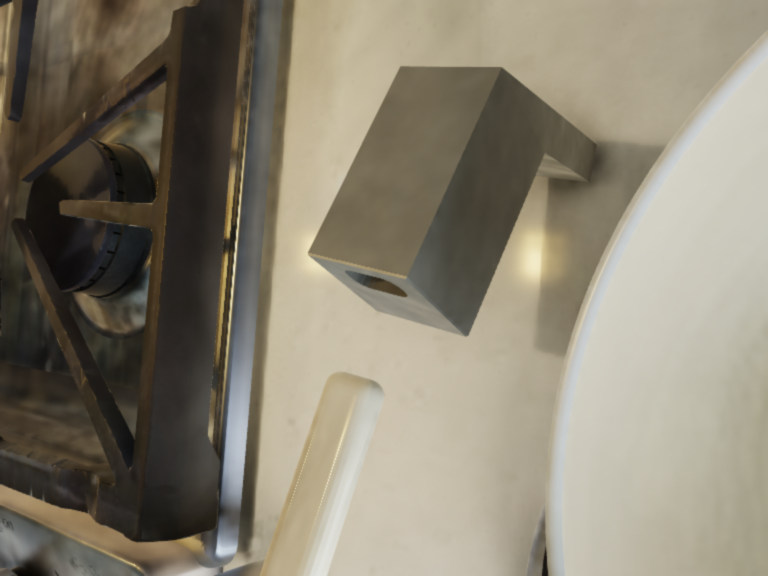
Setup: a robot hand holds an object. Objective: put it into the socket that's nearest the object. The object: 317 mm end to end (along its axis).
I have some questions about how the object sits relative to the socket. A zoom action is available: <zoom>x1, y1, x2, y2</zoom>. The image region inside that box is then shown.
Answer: <zoom>190, 136, 630, 576</zoom>
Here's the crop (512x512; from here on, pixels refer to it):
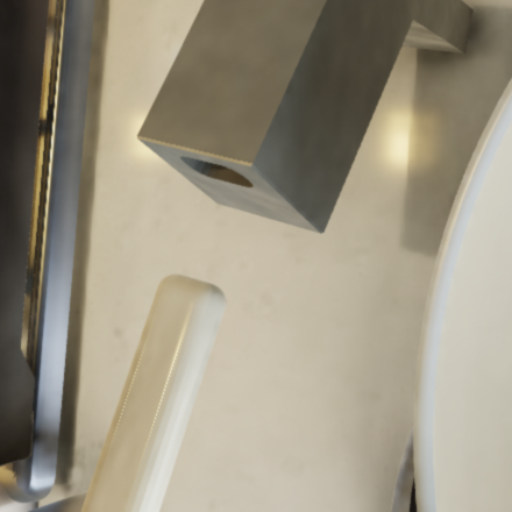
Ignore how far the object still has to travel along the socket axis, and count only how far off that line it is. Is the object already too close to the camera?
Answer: No
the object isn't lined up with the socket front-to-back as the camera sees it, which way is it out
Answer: back, away from the camera
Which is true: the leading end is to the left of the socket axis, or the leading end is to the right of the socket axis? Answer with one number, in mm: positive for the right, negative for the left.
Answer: 5.5
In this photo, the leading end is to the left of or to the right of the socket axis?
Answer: right
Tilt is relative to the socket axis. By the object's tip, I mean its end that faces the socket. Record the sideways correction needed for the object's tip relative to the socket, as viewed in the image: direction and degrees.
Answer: Right, 7°
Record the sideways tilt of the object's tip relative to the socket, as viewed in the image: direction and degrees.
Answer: Left, 7°
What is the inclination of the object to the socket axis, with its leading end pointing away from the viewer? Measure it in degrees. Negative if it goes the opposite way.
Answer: -3
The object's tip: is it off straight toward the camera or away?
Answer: Toward, by 3°.
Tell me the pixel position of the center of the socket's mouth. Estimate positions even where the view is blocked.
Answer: (216, 171)
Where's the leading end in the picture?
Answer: (197, 279)
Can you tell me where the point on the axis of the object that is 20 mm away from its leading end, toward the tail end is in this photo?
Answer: (166, 376)
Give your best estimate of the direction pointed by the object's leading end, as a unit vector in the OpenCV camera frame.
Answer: [0.30, -0.94, 0.17]
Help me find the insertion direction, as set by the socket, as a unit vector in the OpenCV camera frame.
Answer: [0.41, -0.88, 0.23]
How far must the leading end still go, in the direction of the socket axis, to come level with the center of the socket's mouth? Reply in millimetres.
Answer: 20.9 mm
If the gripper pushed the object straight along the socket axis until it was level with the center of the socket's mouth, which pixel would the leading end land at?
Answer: (238, 187)
